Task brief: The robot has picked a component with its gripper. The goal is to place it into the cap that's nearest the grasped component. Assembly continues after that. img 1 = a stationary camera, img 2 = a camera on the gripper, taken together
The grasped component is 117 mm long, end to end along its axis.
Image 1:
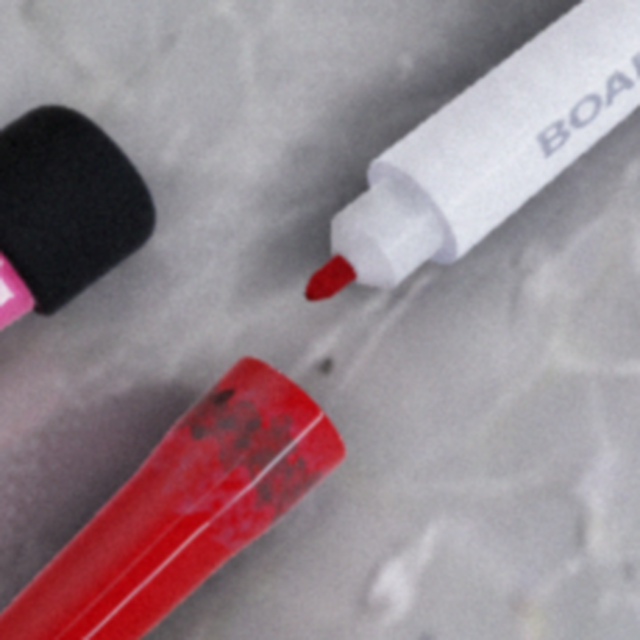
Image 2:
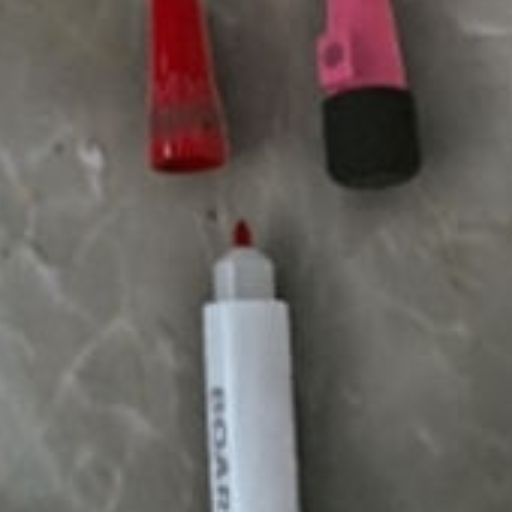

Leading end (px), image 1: (305, 298)
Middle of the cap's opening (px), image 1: (293, 408)
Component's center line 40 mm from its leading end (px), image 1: (566, 89)
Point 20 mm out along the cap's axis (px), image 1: (430, 275)
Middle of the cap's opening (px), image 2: (189, 164)
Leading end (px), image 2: (241, 219)
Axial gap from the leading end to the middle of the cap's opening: 10.0 mm
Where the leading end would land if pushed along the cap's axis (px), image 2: (235, 163)
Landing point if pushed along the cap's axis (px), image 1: (234, 364)
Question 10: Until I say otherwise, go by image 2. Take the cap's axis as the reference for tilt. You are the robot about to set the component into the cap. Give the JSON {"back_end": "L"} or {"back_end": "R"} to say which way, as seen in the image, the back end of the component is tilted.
{"back_end": "L"}
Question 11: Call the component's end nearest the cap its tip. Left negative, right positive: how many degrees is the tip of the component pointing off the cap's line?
4°
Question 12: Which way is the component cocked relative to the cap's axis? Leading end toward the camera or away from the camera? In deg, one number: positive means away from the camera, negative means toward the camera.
+1
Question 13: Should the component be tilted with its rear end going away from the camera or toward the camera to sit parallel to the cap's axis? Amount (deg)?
Away, 1°
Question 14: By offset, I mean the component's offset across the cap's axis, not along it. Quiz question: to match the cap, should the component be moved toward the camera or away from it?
Toward it
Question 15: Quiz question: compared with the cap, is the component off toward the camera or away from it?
Away from it
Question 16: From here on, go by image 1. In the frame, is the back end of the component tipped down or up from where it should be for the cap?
down
